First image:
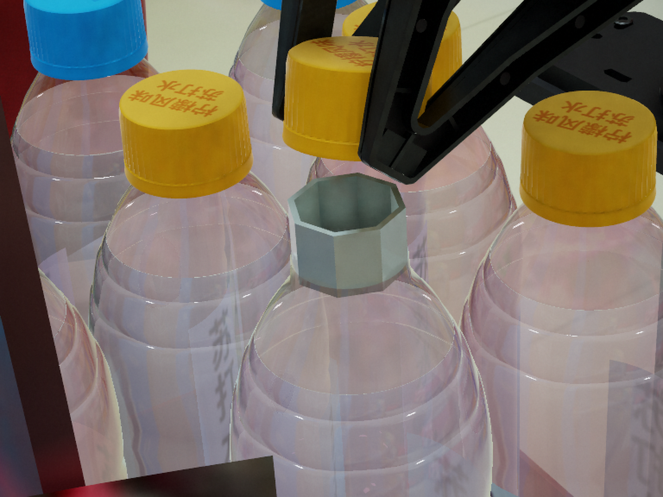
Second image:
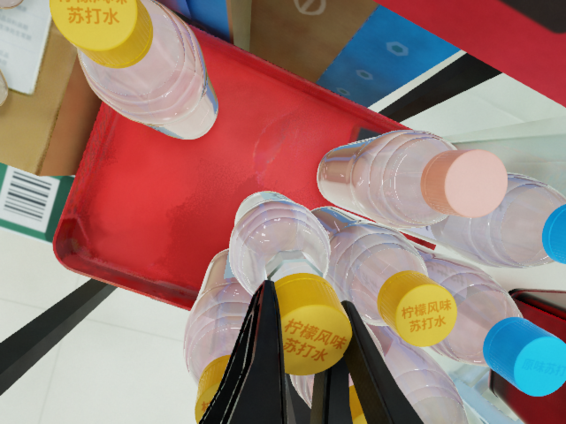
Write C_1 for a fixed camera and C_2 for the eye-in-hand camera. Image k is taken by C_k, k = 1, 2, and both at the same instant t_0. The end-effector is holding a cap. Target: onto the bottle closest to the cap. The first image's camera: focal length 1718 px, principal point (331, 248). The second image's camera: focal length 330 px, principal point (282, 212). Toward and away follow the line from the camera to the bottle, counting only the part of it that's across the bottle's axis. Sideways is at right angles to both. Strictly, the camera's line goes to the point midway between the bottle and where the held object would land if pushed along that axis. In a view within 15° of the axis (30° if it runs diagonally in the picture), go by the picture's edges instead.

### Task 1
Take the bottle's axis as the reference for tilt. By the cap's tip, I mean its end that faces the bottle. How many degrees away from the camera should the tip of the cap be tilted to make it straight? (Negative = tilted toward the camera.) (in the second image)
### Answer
14°
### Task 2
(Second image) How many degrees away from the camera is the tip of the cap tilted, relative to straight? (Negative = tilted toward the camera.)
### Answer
-14°
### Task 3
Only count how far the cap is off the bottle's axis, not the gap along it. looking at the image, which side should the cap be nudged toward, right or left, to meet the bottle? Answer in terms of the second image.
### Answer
right
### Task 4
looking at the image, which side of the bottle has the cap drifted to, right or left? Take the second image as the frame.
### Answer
left
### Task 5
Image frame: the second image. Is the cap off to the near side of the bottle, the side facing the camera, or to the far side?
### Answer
far
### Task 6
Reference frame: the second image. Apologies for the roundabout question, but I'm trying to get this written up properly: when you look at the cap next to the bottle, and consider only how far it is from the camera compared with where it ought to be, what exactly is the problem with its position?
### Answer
It's too far from the camera
